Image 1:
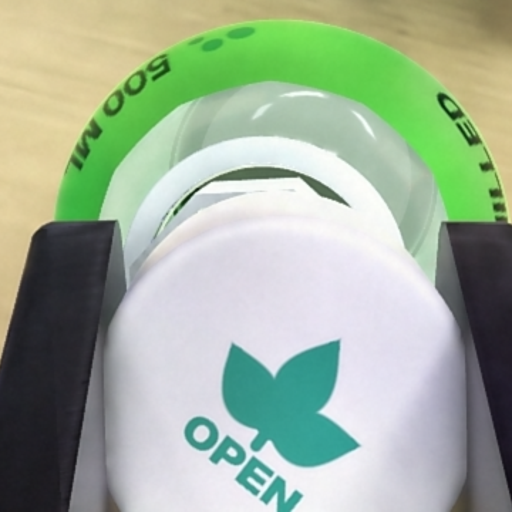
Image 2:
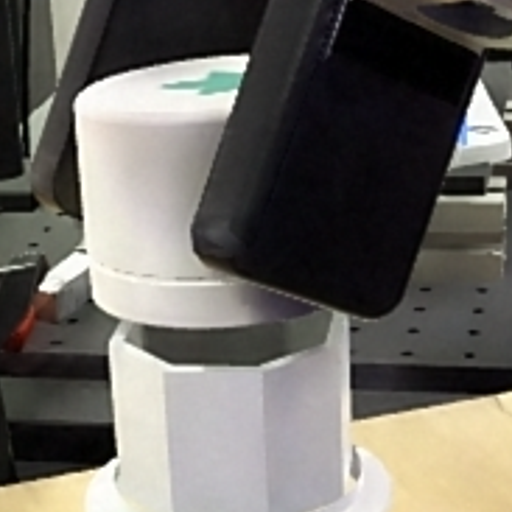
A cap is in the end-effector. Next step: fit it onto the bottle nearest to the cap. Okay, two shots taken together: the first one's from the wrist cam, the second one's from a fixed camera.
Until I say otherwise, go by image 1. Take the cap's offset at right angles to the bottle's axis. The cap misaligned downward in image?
Yes
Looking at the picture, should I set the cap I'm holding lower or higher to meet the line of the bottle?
higher
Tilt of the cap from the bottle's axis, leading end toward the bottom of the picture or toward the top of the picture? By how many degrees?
0°
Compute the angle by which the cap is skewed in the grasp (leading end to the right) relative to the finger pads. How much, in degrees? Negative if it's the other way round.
0
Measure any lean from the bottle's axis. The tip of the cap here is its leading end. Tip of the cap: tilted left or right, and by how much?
Left by 3°
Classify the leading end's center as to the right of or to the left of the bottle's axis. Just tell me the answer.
Right
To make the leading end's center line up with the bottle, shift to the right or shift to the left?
Left
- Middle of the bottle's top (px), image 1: (251, 312)
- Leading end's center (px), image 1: (278, 351)
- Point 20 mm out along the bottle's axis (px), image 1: (233, 357)
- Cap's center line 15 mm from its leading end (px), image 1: (281, 390)
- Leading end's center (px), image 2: (237, 281)
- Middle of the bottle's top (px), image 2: (229, 326)
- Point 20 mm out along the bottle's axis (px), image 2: (219, 135)
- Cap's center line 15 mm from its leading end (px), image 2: (225, 138)
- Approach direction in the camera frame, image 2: [0.06, 0.92, 0.38]
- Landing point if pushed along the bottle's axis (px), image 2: (239, 311)
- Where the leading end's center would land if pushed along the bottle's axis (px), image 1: (280, 344)
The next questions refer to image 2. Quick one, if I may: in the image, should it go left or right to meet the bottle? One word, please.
left
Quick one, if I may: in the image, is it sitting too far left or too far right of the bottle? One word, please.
right
